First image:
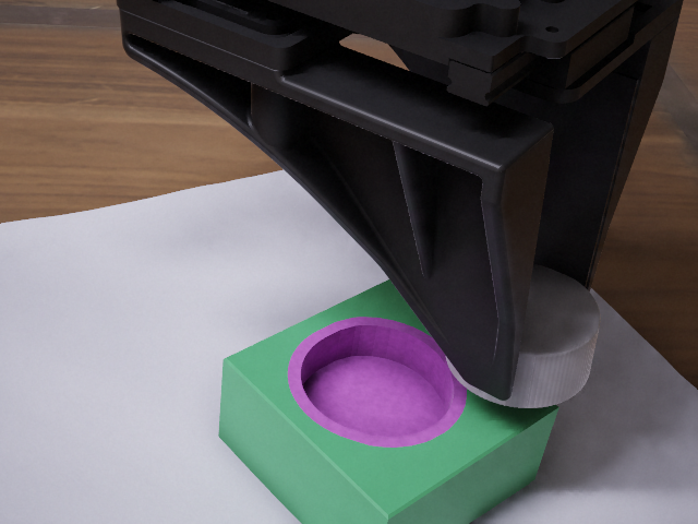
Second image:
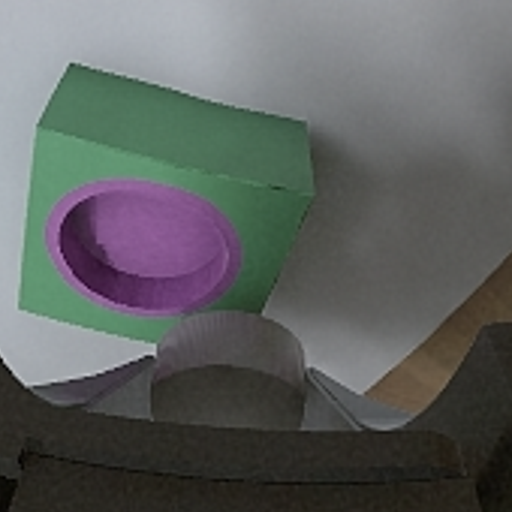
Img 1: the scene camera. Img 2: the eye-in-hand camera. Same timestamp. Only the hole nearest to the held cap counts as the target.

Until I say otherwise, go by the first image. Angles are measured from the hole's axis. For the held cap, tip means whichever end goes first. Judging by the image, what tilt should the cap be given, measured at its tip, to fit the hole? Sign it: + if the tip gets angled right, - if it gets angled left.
-5°

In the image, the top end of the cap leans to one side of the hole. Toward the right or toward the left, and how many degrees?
Toward the left, 5°

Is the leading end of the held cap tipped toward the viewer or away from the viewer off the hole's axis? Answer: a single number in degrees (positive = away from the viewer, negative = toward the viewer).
-1

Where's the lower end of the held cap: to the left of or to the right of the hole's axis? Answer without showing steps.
right

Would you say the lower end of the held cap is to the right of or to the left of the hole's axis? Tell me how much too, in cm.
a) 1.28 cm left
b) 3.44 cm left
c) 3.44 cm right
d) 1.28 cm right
c

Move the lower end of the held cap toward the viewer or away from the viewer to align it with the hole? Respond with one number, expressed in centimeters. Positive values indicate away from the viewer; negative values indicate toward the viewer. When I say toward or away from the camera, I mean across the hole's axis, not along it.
-1.01

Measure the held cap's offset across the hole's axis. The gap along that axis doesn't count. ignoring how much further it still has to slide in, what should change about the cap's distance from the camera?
make it closer
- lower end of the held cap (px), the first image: (520, 359)
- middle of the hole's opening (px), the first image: (377, 377)
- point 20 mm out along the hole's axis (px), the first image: (388, 320)
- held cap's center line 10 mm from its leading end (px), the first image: (525, 329)
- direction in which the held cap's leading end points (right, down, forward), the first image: [-0.03, 0.80, 0.59]
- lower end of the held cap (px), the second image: (233, 360)
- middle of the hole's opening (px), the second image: (142, 254)
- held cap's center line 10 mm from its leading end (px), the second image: (232, 390)
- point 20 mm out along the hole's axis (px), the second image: (129, 318)
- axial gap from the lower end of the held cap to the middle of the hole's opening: 0.92 cm
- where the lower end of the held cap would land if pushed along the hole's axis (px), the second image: (234, 333)
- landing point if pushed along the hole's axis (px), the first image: (512, 384)
